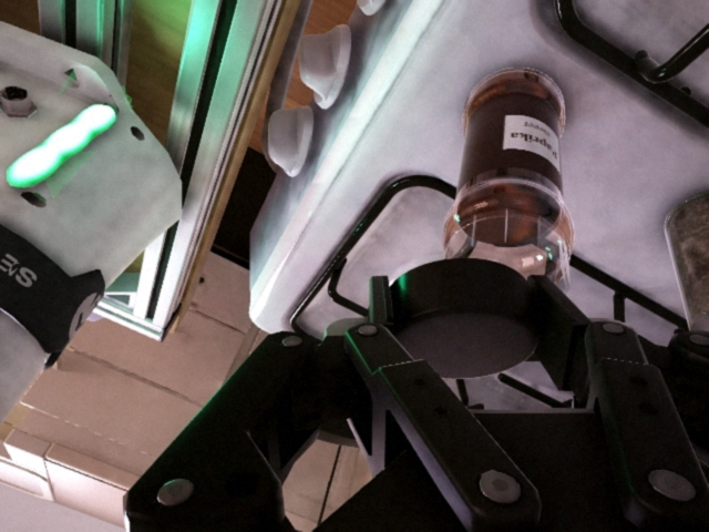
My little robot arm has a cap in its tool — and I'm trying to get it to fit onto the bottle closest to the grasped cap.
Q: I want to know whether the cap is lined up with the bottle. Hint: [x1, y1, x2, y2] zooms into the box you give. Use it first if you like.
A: [310, 120, 650, 460]
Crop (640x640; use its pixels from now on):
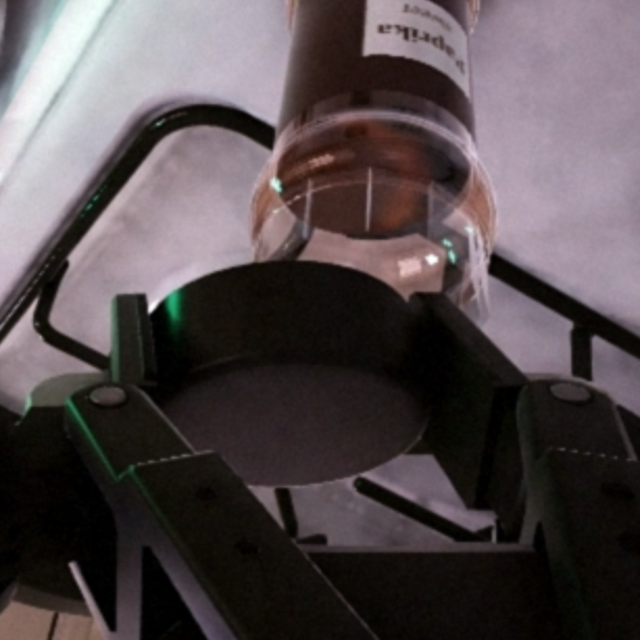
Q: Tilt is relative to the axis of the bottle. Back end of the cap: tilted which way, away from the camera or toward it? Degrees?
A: Away from the camera, 6°
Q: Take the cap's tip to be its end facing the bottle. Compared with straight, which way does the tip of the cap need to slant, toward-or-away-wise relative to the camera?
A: Away from the camera
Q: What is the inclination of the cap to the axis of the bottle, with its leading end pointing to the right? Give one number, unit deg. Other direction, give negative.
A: -10
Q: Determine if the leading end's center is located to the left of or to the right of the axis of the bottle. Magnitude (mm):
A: Left, 15.6 mm
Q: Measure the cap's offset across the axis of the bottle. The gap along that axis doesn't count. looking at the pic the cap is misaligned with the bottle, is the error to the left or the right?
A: to the left
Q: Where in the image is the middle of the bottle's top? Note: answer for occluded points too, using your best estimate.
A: (363, 309)
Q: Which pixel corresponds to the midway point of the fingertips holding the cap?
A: (270, 335)
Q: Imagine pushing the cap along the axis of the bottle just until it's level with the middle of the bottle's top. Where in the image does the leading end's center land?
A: (279, 298)
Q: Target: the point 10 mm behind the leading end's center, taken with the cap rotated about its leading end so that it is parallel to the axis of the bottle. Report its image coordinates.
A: (268, 384)
